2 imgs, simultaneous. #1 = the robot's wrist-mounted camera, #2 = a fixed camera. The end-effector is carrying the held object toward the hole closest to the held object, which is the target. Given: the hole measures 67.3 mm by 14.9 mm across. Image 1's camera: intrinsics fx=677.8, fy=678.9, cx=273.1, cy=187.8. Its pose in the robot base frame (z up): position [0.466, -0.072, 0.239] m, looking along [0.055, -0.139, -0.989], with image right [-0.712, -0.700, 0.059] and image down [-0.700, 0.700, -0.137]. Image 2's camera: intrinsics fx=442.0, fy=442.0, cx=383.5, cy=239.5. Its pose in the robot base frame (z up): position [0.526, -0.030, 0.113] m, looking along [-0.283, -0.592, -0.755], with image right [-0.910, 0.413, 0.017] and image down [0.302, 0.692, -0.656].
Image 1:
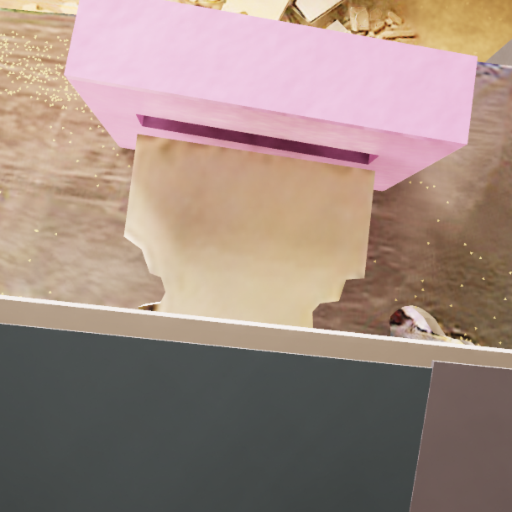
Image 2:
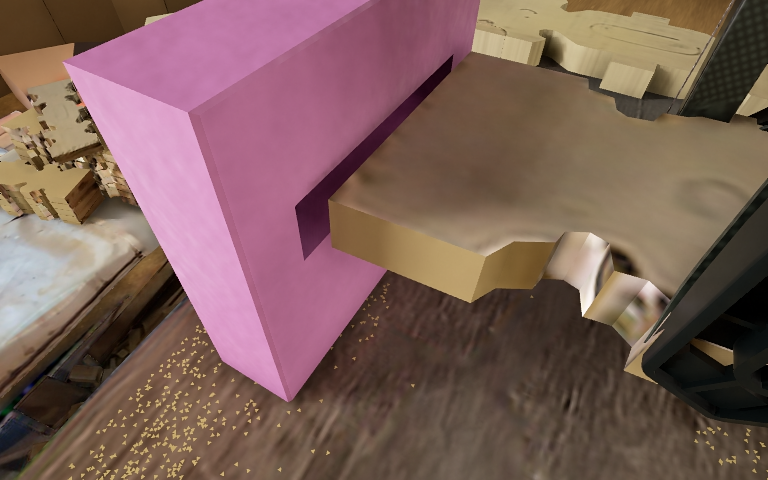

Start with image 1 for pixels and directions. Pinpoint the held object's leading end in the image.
[256, 155]
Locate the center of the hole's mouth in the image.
[257, 140]
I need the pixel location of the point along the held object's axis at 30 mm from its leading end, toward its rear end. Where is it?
[240, 264]
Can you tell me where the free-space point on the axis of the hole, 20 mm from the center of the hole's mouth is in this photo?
[246, 210]
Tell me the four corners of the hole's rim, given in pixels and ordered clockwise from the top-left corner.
[135, 113], [379, 155], [368, 164], [141, 126]
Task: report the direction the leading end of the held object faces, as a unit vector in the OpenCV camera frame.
[0.14, -0.98, 0.16]
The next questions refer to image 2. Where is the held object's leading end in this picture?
[411, 133]
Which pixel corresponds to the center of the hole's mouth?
[389, 142]
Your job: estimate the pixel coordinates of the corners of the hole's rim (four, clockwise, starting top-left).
[294, 206], [453, 53], [446, 104], [304, 261]
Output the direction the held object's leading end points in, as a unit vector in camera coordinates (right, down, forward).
[-0.87, -0.37, 0.32]
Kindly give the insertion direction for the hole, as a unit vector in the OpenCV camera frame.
[-0.87, -0.39, 0.32]
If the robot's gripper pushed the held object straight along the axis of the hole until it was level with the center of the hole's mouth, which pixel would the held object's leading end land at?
[390, 126]
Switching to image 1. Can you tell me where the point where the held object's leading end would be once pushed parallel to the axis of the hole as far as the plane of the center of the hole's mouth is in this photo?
[259, 137]
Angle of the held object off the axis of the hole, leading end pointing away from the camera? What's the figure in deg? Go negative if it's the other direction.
1
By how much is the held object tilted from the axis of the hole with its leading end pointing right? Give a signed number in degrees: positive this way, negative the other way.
-1
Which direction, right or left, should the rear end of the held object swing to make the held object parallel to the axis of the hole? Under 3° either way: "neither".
neither
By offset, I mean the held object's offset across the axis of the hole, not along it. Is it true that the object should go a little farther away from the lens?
Yes
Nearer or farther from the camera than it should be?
nearer
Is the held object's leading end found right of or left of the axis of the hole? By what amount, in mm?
Right, 0.4 mm
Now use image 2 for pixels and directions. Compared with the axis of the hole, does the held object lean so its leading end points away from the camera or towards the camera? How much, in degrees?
0°
